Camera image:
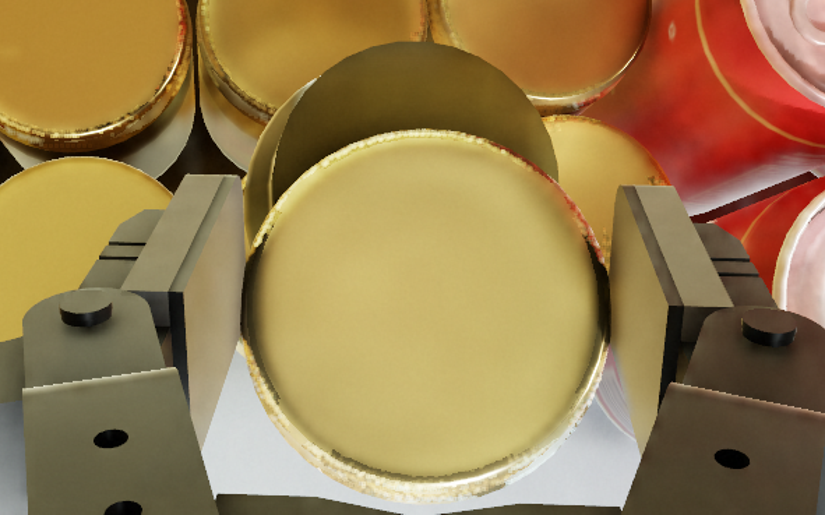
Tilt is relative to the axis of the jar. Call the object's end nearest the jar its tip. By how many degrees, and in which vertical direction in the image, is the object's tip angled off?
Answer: 9° down
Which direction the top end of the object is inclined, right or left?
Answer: It is inclined to the left.
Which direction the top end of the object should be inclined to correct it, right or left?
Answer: It should be inclined to the right.
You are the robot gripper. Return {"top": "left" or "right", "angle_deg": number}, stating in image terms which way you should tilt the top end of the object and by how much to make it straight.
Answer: {"top": "right", "angle_deg": 10}
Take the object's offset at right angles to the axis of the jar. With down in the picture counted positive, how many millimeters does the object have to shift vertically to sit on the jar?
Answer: -20.9 mm
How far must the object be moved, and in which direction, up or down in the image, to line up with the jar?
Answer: 20.9 mm up
